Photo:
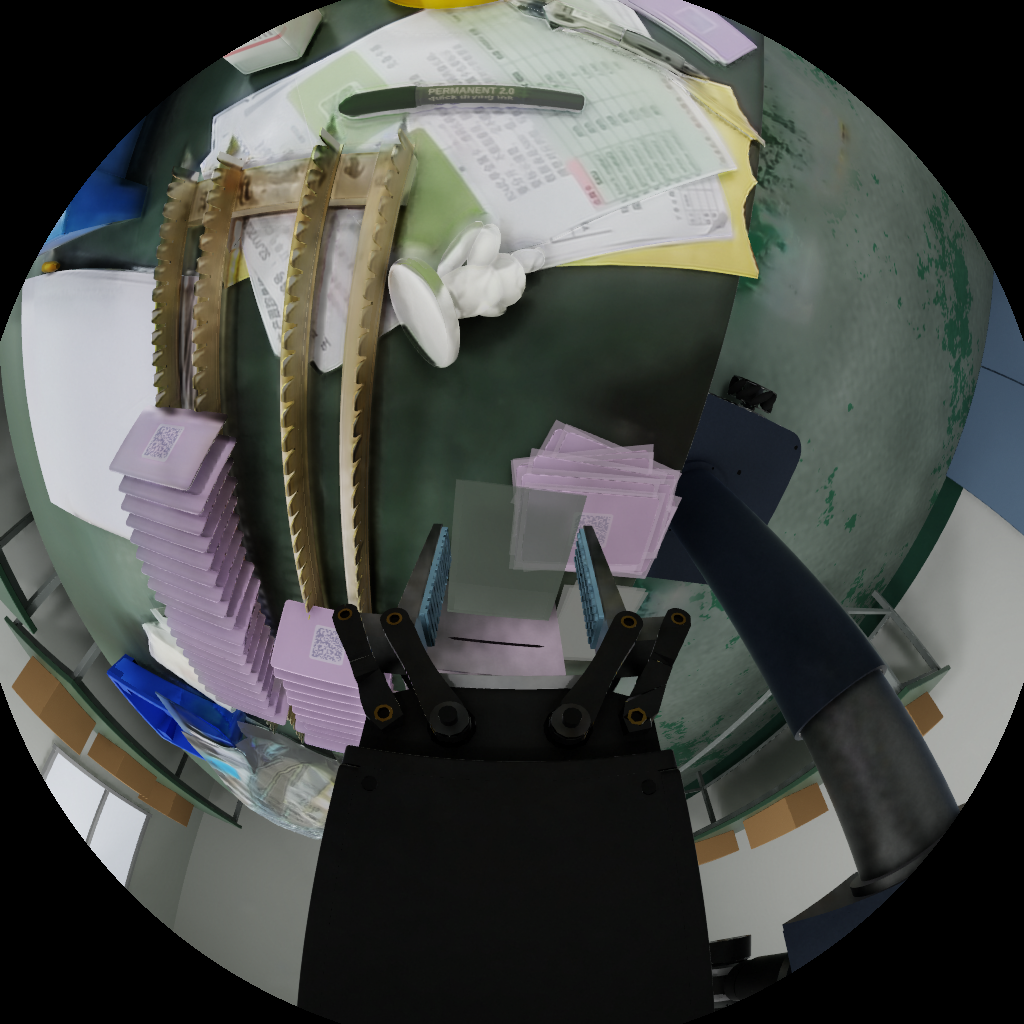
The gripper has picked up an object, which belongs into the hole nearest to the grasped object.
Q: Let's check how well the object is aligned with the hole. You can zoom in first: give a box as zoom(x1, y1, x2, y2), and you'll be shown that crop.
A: zoom(390, 400, 670, 680)
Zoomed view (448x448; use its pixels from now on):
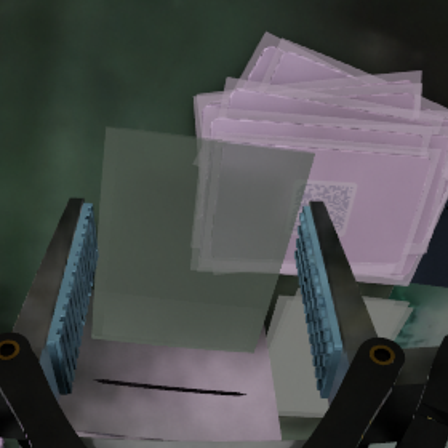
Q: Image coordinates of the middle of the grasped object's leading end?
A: (173, 346)
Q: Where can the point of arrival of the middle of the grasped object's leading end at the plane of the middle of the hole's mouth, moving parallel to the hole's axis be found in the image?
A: (165, 387)
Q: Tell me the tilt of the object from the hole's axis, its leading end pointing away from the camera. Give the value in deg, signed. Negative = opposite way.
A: 2
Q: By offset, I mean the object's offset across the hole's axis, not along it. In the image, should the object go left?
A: No
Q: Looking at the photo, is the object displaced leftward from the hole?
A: Yes
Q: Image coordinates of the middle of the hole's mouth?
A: (171, 388)
